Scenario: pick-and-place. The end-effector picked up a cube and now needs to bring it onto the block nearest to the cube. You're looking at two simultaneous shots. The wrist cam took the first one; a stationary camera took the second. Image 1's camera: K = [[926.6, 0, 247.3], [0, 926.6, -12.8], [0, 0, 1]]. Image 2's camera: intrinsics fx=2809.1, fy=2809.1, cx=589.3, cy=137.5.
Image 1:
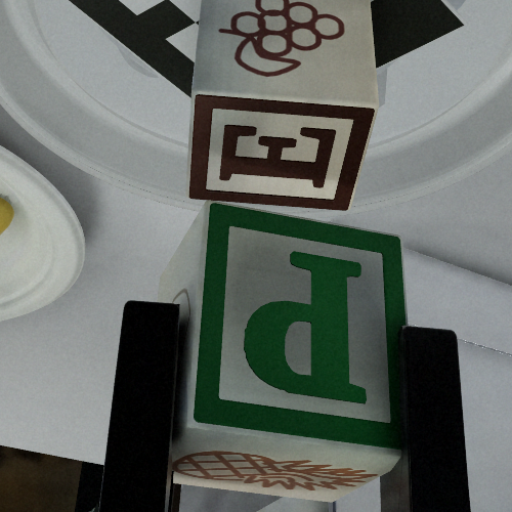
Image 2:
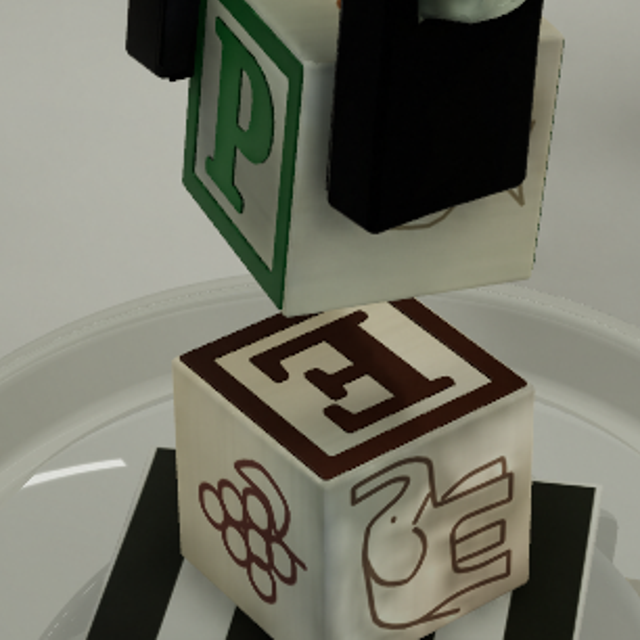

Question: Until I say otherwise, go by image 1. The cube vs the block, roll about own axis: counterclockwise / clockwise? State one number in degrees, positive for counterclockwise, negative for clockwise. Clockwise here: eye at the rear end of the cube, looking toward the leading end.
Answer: -12.9
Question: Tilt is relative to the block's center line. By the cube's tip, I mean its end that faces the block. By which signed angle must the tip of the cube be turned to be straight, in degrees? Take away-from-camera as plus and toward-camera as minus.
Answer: +6.8°
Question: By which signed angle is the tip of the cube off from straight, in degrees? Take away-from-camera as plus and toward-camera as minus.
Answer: -6.8°
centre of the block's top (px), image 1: [276, 157]
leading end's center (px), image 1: [274, 256]
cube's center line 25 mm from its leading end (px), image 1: [269, 432]
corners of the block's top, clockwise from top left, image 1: [190, 91], [381, 107], [351, 214], [183, 201]
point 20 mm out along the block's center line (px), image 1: [274, 265]
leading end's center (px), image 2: [354, 233]
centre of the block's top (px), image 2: [352, 369]
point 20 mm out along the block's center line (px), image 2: [351, 220]
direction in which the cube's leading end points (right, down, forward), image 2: [-0.13, 0.88, 0.45]
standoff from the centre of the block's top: 18 mm
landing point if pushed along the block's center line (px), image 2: [355, 367]
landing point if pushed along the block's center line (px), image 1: [276, 158]
